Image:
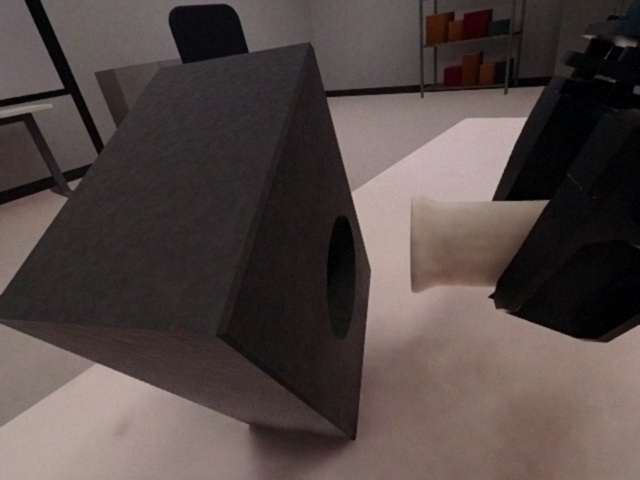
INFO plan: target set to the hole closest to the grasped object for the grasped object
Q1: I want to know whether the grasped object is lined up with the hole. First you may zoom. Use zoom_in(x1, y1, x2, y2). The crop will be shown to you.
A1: zoom_in(210, 100, 520, 410)
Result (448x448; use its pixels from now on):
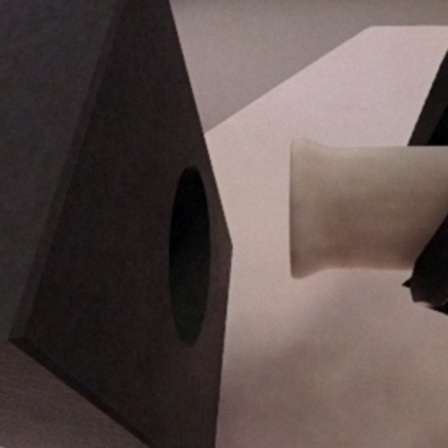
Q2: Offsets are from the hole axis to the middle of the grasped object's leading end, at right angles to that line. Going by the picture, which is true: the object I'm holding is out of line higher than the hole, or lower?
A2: higher
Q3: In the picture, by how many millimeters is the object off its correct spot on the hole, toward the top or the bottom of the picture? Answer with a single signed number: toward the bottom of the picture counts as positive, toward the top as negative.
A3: -9.4 mm
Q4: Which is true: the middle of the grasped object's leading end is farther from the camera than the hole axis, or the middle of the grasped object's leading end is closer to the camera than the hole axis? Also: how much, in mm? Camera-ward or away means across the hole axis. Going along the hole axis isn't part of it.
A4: Farther, 18.4 mm
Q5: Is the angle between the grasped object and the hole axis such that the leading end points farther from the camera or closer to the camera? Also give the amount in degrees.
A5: Closer, 1°
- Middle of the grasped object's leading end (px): [291, 207]
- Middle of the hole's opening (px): [193, 255]
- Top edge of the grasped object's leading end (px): [291, 137]
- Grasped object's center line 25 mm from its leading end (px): [422, 208]
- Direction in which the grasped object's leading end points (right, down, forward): [-0.96, -0.01, 0.27]
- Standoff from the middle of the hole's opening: 16.8 mm
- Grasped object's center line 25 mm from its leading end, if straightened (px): [423, 207]
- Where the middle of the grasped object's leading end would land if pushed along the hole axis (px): [212, 208]
